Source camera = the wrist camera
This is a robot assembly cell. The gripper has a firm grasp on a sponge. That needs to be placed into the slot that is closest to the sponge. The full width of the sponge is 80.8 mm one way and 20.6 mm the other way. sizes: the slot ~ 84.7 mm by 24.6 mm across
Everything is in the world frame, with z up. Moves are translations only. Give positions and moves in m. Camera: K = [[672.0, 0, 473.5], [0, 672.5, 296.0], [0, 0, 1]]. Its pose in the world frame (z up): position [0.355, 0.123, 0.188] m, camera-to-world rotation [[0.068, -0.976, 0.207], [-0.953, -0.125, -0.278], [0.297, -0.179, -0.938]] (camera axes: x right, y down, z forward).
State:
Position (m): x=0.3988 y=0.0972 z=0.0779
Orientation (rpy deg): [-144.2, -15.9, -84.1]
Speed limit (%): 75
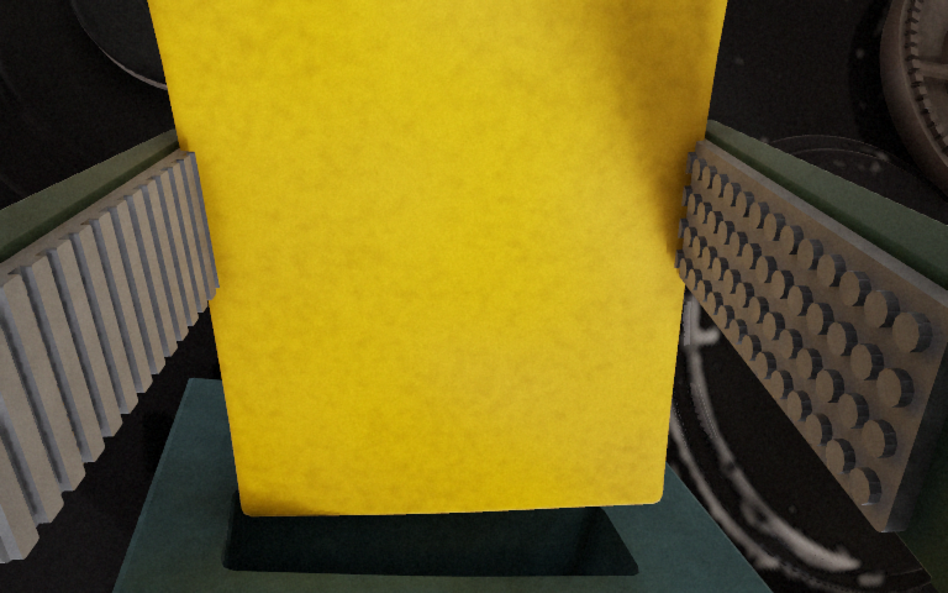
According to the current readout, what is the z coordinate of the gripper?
0.0779
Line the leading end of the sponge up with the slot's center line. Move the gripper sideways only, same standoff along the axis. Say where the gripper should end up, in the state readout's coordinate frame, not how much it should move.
x=0.3989 y=0.0973 z=0.0778
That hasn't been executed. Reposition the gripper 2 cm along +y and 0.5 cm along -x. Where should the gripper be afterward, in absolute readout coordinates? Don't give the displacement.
x=0.3938 y=0.1172 z=0.0779
